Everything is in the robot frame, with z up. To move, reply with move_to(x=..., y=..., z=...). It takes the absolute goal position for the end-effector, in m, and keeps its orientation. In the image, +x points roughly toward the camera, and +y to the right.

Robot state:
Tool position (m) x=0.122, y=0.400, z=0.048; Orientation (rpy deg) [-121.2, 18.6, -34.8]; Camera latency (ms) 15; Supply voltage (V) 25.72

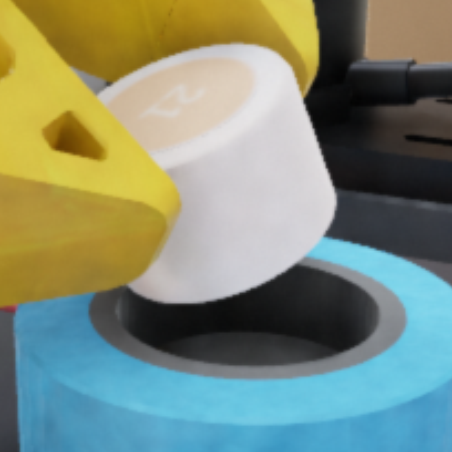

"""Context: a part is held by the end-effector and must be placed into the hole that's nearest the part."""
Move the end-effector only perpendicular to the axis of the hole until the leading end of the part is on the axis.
move_to(x=0.122, y=0.403, z=0.048)

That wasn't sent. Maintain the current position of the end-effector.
move_to(x=0.122, y=0.400, z=0.048)

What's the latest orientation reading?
[-121.2, 18.6, -34.8]
